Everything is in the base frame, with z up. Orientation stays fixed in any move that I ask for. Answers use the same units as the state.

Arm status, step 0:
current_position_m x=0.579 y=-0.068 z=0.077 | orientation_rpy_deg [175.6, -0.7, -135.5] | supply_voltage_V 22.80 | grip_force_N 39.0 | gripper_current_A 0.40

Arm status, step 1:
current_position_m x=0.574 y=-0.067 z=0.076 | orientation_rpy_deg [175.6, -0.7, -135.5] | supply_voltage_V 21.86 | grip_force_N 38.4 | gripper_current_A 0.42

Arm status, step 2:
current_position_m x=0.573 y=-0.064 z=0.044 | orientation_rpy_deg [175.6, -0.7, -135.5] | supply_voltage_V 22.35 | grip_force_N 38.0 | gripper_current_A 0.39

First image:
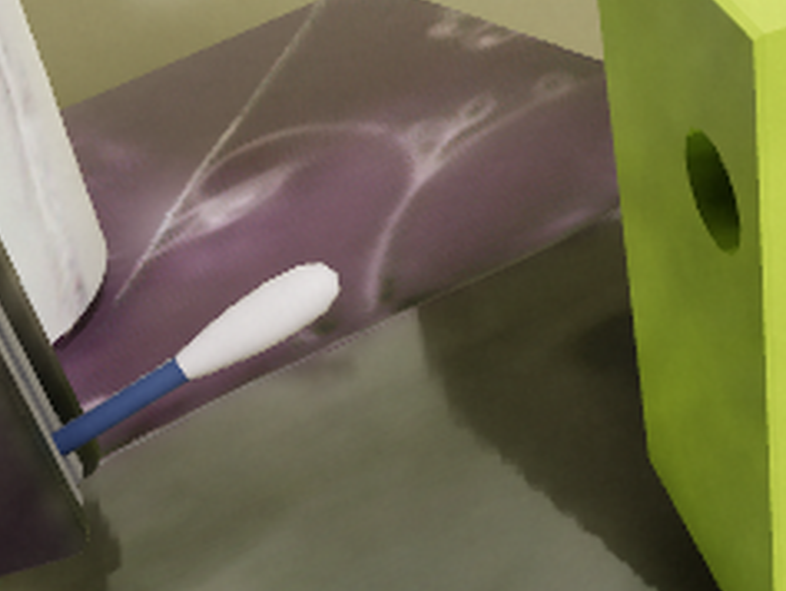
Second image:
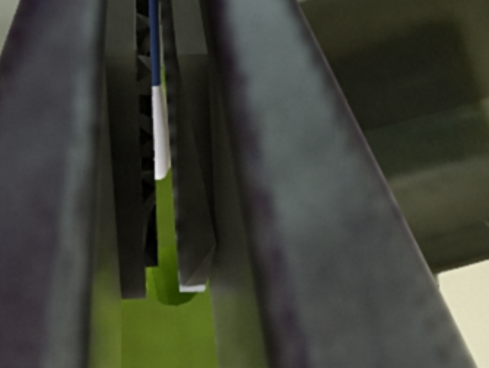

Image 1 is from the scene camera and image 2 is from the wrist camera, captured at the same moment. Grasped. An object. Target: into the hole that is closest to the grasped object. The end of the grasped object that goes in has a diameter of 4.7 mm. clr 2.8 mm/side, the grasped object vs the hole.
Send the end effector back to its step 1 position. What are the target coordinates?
x=0.574 y=-0.067 z=0.076
